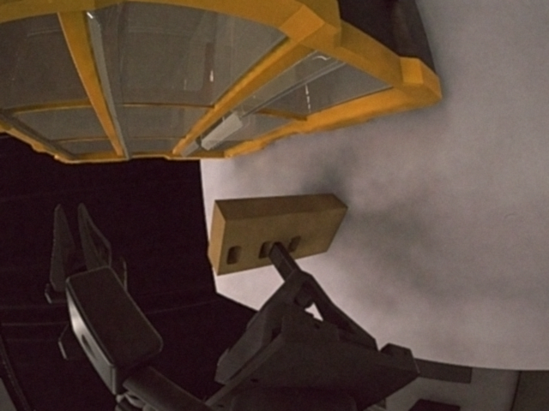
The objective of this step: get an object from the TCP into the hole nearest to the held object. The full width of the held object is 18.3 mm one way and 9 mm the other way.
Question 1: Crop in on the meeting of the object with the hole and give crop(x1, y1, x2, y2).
crop(230, 210, 330, 310)
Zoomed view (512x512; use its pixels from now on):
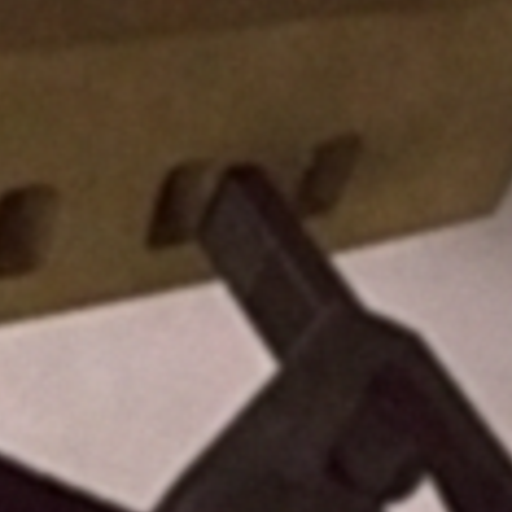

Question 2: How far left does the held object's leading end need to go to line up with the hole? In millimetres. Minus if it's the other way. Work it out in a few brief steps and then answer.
Leading end at (224, 198), hole at (182, 205)
Gap along the axis ≈ 0.2 mm
Pushed straight in, it lands at (224, 197)
Its miss has a component of 38.8 px right
Scale that way ≈ 6.08 px/mm
Offset = 38.8 / 6.08 = 6.4 mm
So: 6.4

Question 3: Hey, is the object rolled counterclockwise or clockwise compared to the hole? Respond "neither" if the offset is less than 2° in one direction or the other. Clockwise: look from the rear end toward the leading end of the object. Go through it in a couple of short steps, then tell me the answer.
Across its leading end, its midline runs from (202, 201) to (247, 196)
Matched to the hole, that would run from (201, 203) to (247, 194)
So it's rolled about 5° clockwise
So: Clockwise

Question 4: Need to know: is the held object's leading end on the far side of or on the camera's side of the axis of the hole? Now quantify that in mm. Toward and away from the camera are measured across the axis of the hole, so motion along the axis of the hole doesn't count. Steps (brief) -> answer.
Leading end at (224, 198), hole at (182, 205)
Gap along the axis ≈ 0.2 mm
Pushed straight in, it lands at (224, 197)
Its miss has a component of 16.0 px away from the camera
Scale that way ≈ 3.51 px/mm
Offset = 16.0 / 3.51 = 4.6 mm
So: 4.6 mm to the far side

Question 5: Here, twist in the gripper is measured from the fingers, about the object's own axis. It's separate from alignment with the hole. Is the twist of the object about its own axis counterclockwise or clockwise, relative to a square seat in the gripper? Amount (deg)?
11° counterclockwise

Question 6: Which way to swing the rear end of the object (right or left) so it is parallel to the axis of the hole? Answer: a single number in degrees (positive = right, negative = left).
0

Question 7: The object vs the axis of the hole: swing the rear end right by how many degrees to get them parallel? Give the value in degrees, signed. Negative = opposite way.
0

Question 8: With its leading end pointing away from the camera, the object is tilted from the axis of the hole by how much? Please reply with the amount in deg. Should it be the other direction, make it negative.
0

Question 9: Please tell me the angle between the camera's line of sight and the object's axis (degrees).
55

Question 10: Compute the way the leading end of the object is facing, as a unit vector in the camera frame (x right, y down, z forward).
[-0.46, -0.57, 0.68]

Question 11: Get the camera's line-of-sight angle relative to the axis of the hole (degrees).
54

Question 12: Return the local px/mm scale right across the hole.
6.1

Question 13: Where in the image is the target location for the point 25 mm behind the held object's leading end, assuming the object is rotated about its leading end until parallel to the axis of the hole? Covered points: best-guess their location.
(298, 307)

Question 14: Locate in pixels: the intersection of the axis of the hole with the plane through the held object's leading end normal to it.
(183, 206)
